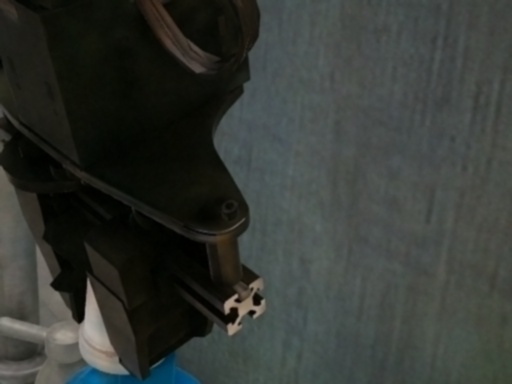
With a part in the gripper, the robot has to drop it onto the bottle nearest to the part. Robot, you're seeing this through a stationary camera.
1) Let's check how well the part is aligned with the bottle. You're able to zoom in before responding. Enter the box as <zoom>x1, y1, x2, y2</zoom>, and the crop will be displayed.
<zoom>40, 224, 200, 384</zoom>
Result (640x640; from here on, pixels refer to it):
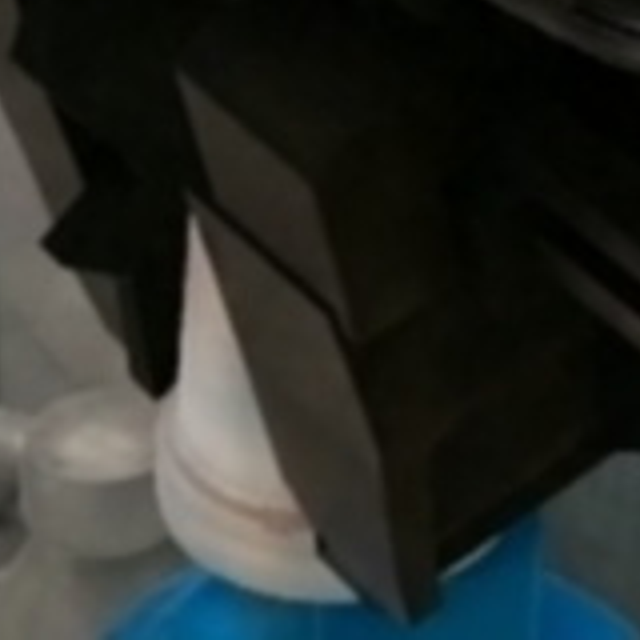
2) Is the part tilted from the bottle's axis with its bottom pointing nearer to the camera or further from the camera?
Further
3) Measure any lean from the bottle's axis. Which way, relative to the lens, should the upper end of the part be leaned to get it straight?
Away from the lens
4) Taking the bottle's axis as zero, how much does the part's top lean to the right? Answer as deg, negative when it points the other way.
-1.5
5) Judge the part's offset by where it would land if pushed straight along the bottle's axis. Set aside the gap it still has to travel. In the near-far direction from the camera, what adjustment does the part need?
Move it nearer the camera.
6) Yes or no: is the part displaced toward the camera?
No
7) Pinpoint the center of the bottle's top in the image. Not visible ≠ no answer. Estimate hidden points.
(429, 510)
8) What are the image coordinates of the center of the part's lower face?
(343, 481)
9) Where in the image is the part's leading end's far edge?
(348, 367)
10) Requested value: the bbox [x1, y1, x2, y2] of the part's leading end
[157, 367, 525, 607]
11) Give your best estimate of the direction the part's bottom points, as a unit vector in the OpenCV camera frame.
[-0.07, 0.87, 0.49]
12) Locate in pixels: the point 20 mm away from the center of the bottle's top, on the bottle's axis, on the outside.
(437, 265)
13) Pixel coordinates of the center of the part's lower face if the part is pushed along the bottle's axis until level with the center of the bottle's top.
(343, 502)
